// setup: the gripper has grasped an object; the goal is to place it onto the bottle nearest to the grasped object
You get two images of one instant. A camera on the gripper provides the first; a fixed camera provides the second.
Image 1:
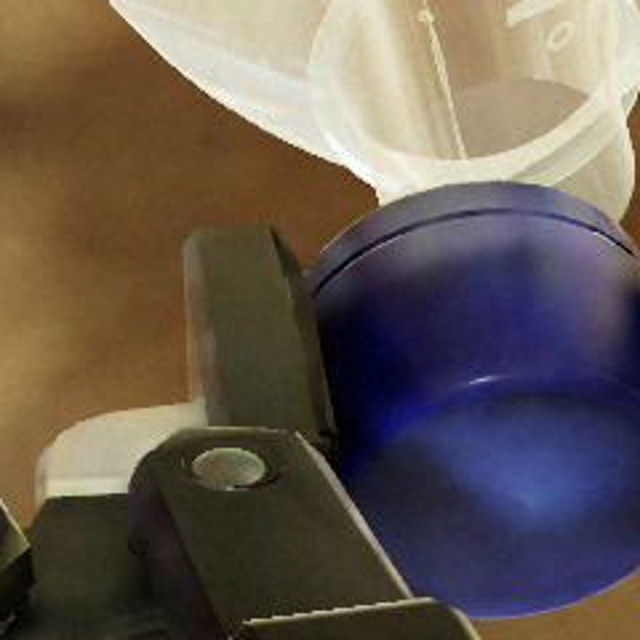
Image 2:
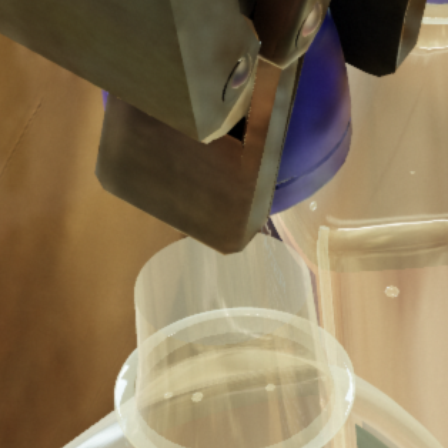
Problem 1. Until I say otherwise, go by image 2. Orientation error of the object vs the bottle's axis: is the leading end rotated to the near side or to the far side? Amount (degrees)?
Near side, 1 degree
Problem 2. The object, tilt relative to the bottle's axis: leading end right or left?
Right
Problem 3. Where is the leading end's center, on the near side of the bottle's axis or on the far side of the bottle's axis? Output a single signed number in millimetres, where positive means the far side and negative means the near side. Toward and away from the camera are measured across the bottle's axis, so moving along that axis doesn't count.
5
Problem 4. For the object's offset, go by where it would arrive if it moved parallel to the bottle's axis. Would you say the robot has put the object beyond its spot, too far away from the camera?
Yes
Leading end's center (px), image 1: (466, 312)
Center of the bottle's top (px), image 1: (508, 185)
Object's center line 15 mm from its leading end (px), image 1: (495, 445)
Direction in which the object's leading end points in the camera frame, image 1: [-0.02, -0.67, 0.74]
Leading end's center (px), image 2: (236, 152)
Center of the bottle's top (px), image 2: (222, 286)
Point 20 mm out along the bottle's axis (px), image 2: (209, 167)
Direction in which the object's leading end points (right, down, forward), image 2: [0.11, 0.76, 0.64]
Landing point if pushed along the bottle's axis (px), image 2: (248, 257)
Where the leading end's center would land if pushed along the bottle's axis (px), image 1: (437, 185)
